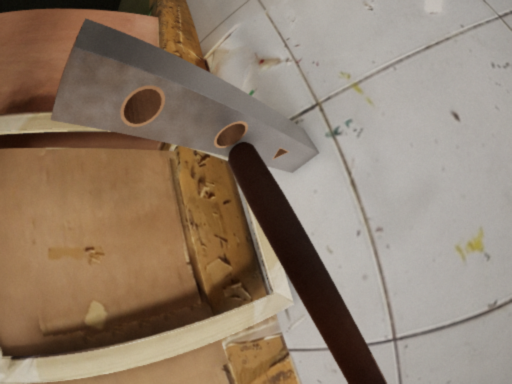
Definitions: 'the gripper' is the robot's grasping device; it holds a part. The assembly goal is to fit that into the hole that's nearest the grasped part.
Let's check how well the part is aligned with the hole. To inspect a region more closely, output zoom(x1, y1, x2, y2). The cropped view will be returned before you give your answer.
zoom(150, 110, 300, 260)
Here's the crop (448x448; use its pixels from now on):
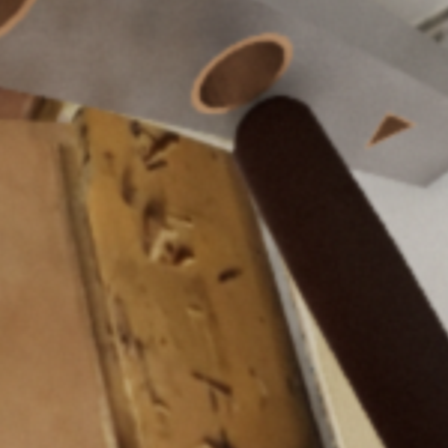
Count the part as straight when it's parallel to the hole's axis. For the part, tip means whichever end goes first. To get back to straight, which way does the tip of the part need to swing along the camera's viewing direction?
Toward the camera
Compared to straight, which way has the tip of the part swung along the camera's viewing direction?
Away from the camera
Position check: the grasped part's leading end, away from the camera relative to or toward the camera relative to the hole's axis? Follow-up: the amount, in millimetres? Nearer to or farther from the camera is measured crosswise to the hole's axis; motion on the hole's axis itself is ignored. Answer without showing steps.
14.1 mm away
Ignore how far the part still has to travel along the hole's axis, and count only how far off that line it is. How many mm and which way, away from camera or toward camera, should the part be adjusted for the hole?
14.1 mm toward the camera.
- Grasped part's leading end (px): (265, 124)
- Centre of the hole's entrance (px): (241, 75)
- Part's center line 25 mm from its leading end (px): (303, 190)
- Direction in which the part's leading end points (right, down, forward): [-0.40, -0.74, 0.54]
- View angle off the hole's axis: 54°
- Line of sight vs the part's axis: 46°
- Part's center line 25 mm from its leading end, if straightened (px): (303, 203)
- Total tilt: 13°
